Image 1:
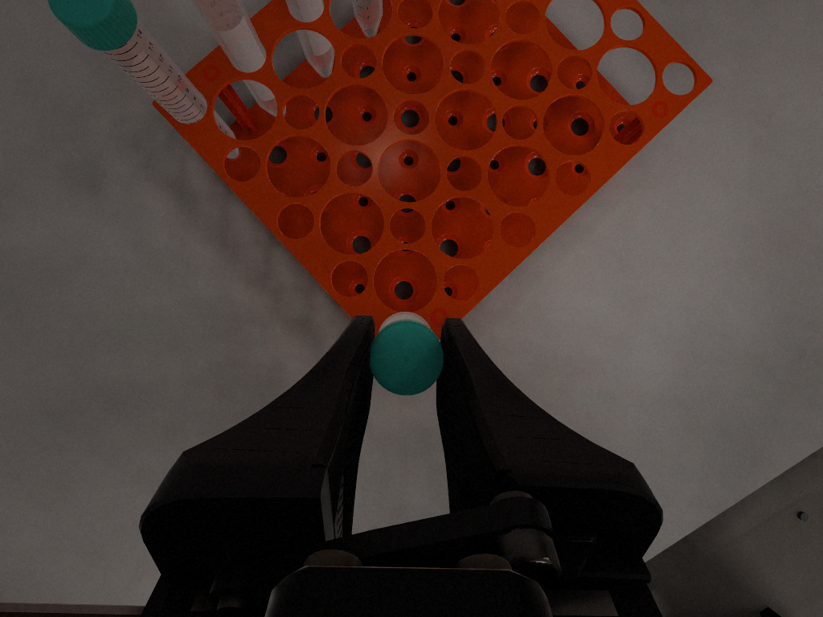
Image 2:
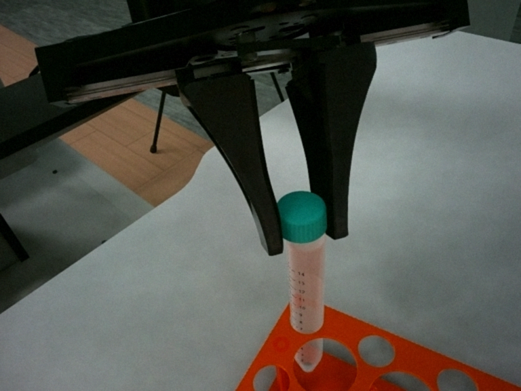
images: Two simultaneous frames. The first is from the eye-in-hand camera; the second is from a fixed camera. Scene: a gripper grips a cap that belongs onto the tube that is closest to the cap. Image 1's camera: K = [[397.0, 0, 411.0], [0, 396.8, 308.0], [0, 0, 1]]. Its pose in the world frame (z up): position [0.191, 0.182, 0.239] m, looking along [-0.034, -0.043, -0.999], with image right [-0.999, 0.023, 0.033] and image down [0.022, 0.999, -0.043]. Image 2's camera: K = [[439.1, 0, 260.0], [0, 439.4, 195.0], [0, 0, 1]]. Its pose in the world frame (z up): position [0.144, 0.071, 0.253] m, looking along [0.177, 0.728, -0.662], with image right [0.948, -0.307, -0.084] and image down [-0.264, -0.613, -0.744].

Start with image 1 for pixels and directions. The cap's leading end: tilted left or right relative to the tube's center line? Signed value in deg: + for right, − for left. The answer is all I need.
1
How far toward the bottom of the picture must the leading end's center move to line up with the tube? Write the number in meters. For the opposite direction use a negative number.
-0.0046
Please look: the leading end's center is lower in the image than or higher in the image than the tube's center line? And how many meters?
0.0046 m lower
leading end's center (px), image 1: (406, 355)
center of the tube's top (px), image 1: (405, 339)
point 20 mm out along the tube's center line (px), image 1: (406, 342)
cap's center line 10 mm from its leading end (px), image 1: (406, 358)
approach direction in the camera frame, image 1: [-0.03, 0.04, 1.00]
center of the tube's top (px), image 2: (305, 237)
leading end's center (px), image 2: (301, 225)
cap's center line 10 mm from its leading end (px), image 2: (300, 207)
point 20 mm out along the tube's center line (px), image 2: (305, 201)
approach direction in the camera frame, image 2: [0.08, 0.74, 0.66]
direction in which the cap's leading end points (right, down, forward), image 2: [0.08, 0.75, 0.65]
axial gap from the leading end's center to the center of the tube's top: 0.0028 m
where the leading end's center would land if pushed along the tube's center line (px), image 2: (301, 229)
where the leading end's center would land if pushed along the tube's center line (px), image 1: (406, 354)
